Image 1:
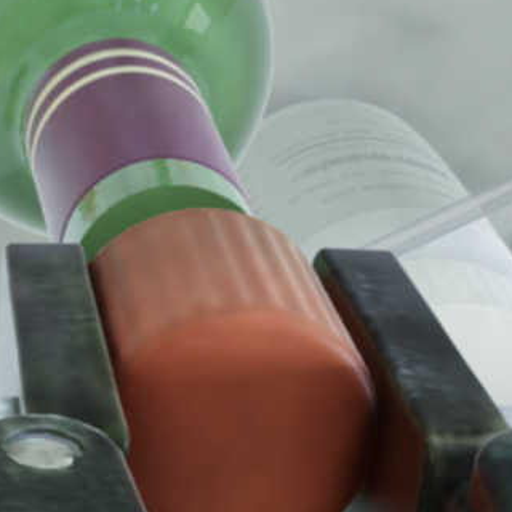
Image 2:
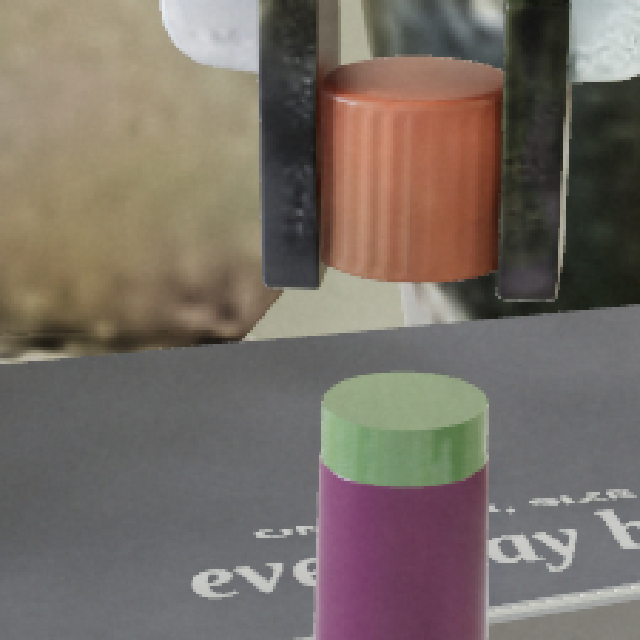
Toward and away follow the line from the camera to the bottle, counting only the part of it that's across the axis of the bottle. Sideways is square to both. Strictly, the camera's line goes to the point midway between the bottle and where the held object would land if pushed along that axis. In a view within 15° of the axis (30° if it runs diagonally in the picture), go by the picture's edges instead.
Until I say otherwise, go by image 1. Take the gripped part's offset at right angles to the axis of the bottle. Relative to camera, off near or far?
Near
